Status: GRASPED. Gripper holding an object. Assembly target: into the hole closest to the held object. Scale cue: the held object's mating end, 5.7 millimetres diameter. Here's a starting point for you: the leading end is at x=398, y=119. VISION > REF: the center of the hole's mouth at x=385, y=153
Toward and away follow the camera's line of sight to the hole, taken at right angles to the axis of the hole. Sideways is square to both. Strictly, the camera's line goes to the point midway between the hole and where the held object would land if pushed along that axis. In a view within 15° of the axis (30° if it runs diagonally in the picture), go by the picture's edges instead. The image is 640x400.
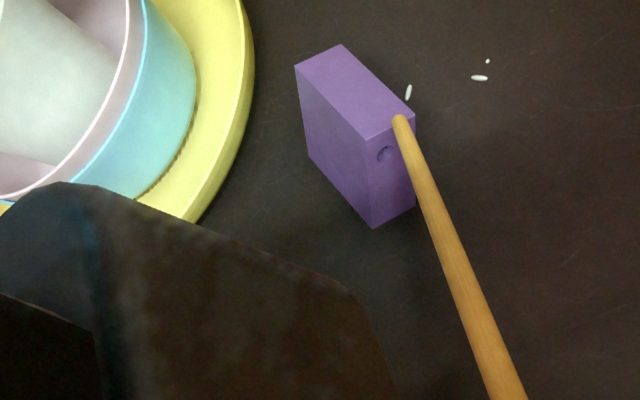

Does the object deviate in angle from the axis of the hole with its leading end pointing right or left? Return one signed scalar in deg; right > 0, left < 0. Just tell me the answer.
15
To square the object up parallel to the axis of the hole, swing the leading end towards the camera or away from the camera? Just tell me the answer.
towards
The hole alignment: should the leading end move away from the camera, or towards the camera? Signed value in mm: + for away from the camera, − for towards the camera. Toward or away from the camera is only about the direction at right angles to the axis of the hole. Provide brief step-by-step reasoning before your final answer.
Leading end at x=398, y=119, hole at x=385, y=153
Gap along the axis ≈ 1.2 mm
Pushed straight in, it lands at x=396, y=117
Its miss has a component of 18.0 px towards the camera
Scale that way ≈ 1.82 px/mm
Offset = 18.0 / 1.82 = 9.9 mm
Answer: 9.9
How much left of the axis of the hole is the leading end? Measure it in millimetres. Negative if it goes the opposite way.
-10.7
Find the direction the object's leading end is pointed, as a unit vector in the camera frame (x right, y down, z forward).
[-0.14, -0.64, 0.76]
